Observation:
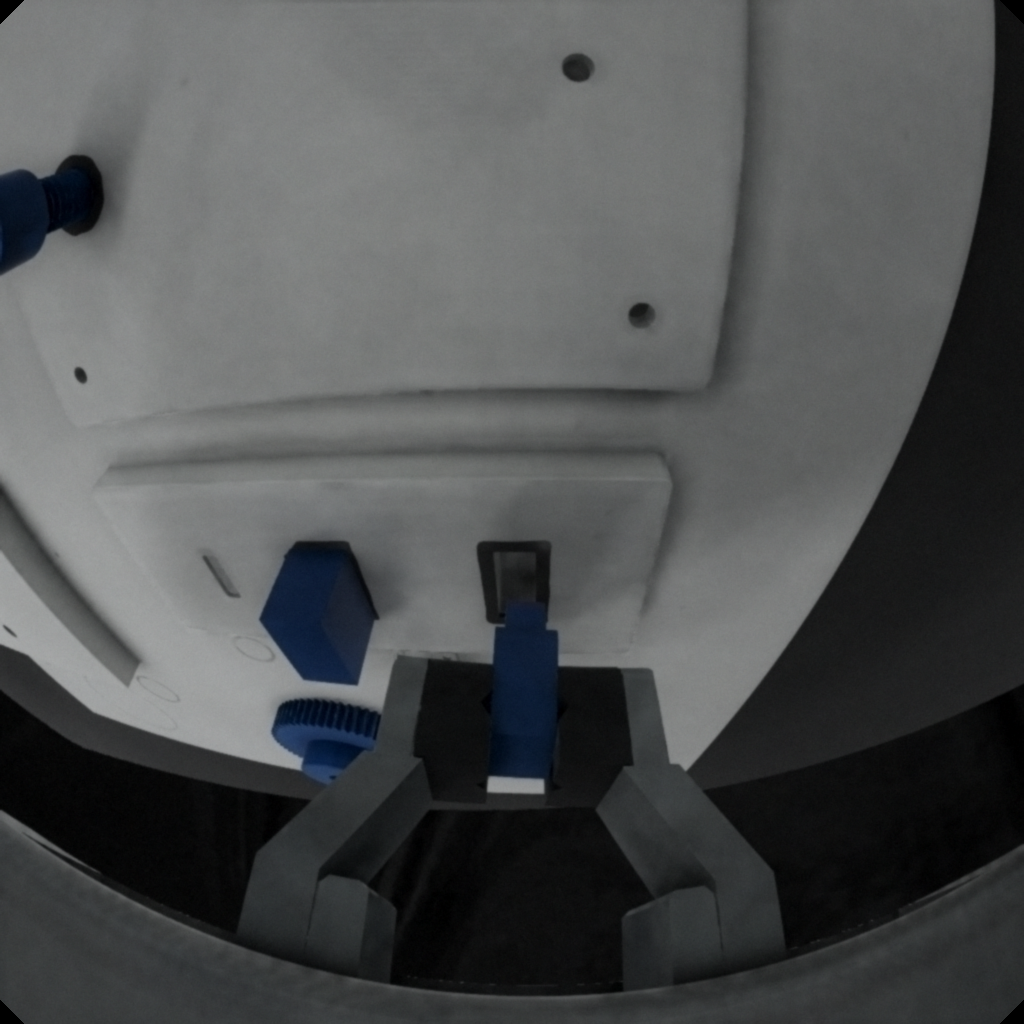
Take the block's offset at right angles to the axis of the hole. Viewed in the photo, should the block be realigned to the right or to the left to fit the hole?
Left
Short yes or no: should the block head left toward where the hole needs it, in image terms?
Yes
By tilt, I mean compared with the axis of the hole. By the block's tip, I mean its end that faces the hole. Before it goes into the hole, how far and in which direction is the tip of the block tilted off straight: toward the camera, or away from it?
20° away from the camera
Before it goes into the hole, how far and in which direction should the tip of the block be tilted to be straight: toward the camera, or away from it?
20° toward the camera
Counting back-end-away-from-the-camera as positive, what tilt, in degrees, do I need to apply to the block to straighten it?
20 degrees
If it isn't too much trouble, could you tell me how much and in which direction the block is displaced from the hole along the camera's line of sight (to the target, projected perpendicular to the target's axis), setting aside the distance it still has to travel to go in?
5 mm away from the camera
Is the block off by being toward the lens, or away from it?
Away from the lens, 5 mm.
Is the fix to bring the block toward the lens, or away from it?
Toward the lens, 5 mm.
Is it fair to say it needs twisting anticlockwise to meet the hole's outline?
Yes
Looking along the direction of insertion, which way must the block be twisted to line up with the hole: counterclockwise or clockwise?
counterclockwise
